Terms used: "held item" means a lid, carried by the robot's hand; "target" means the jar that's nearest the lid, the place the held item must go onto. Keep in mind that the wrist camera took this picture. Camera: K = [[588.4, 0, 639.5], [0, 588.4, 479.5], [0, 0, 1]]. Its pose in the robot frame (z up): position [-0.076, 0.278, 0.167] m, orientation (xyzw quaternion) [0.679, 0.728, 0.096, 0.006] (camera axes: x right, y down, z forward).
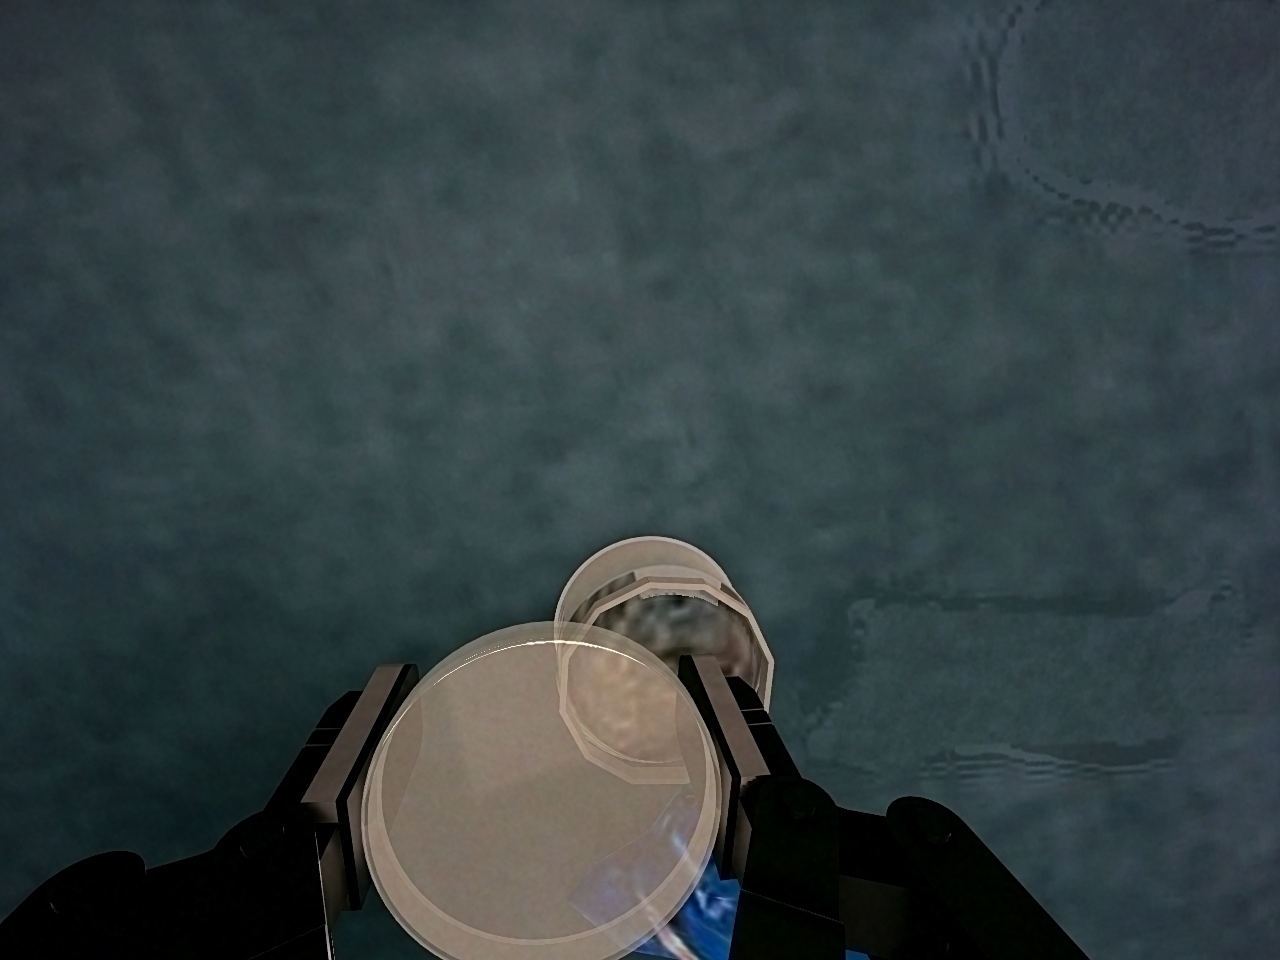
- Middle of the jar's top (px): [668, 686]
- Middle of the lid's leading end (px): [549, 784]
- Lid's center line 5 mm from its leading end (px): [548, 801]
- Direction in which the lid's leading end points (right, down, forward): [-0.12, -0.05, 0.99]
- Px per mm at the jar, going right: 4.2
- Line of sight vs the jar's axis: 30 deg
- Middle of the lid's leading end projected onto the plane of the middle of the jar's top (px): [553, 691]
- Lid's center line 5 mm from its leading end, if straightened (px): [548, 804]
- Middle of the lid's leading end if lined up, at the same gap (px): [699, 776]
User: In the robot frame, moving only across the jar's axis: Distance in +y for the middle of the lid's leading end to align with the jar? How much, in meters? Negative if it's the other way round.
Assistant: +0.027
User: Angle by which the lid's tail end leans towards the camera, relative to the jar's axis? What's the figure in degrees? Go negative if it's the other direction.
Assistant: +6
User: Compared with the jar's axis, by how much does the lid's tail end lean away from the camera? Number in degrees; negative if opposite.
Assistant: -6
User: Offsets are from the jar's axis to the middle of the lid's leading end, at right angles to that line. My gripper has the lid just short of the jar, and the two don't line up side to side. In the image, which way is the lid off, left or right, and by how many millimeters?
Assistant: Left, 27 mm
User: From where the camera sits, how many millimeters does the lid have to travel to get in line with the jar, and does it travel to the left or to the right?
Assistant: 27 mm, to the right
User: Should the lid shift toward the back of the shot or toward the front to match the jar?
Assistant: Toward the back
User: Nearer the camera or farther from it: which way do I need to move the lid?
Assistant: Farther from it.
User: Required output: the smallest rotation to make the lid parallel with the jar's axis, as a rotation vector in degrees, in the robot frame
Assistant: [0, 6, 0]
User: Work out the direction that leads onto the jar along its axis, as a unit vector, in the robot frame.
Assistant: [0.00, 0.00, -1.00]
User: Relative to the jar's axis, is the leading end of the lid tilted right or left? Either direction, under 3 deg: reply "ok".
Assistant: ok
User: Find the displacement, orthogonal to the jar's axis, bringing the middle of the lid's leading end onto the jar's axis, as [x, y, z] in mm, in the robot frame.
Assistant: [-1.5, 27.0, 0.0]
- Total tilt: 6 deg
